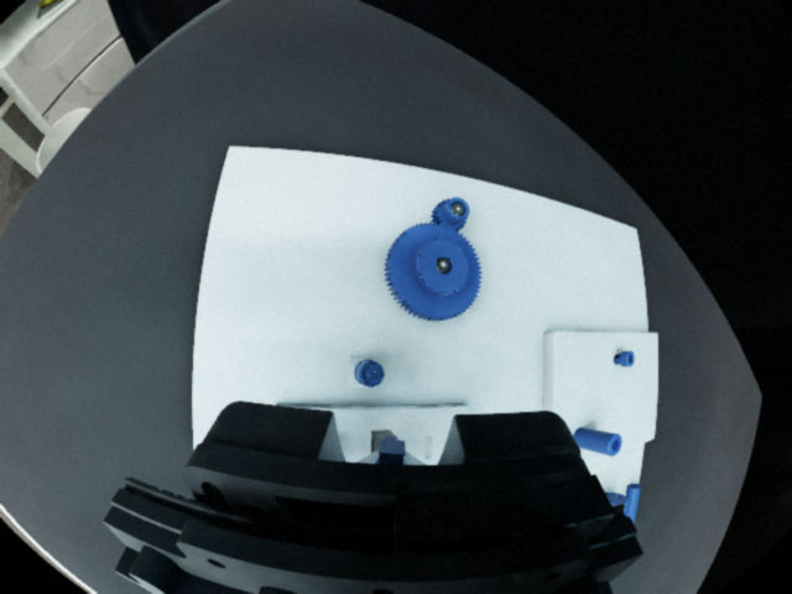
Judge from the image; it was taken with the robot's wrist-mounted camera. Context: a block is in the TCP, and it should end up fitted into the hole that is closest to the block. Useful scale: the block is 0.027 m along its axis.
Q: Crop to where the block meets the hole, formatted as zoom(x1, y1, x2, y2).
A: zoom(340, 360, 470, 490)
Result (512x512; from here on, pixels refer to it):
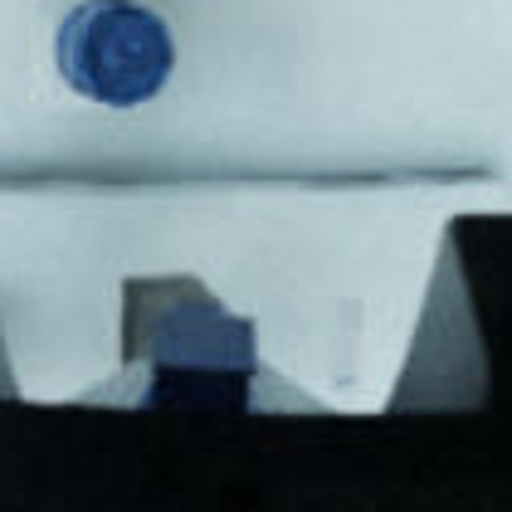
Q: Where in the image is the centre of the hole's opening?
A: (172, 352)
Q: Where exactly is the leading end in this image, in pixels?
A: (202, 356)
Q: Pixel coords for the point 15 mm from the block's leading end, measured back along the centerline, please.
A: (201, 403)
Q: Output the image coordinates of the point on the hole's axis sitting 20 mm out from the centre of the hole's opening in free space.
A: (207, 393)
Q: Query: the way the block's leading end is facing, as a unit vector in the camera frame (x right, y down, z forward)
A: [0.00, 0.05, 1.00]
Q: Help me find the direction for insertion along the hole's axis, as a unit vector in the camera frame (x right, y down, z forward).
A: [-0.26, 0.16, 0.95]
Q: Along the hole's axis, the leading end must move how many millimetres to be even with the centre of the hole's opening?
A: 15 mm
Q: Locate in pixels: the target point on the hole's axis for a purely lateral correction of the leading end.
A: (197, 381)
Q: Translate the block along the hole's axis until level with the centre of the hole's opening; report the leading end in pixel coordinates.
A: (177, 329)
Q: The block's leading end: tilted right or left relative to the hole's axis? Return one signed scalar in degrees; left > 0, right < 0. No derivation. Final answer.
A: -15
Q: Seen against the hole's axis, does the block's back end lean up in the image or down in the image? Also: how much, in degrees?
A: Down, 7°
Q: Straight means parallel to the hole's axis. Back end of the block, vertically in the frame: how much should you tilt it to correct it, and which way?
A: 7°, up
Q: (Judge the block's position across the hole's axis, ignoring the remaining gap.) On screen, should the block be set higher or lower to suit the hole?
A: lower
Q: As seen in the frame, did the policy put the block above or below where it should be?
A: Above
